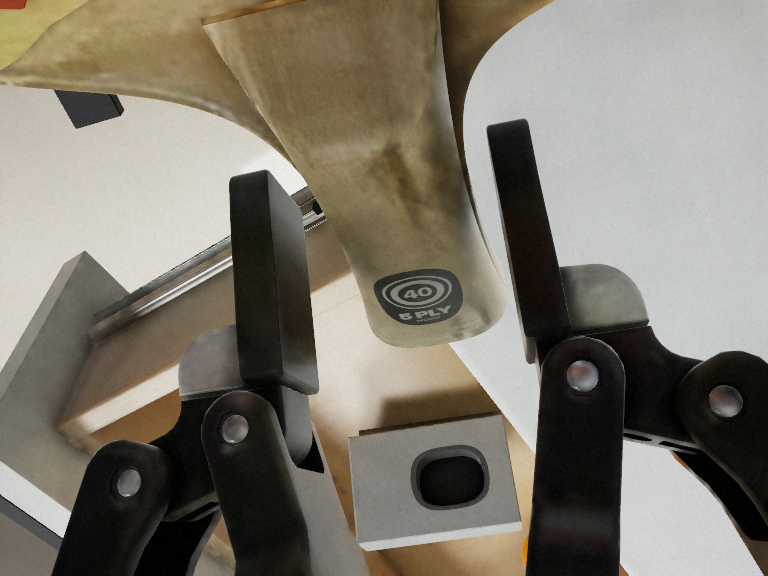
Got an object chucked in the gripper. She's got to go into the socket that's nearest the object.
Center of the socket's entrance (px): (449, 477)
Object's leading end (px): (435, 296)
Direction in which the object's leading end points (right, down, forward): [0.18, 0.39, 0.90]
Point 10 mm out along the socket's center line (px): (448, 473)
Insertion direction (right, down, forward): [0.17, 0.42, 0.89]

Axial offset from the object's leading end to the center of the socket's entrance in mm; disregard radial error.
Unclear when looking along the axis: roughly 273 to 321 mm. A look from the side would settle it.
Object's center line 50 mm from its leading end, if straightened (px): (404, 182)
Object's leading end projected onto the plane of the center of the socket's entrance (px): (491, 503)

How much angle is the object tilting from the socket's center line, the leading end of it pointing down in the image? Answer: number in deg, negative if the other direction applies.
-1.4

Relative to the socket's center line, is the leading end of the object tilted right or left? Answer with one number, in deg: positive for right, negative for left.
0.6

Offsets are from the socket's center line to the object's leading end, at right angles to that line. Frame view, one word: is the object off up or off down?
down

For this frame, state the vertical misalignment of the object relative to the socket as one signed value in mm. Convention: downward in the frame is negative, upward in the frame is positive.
-15.9 mm
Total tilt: 1.5 degrees
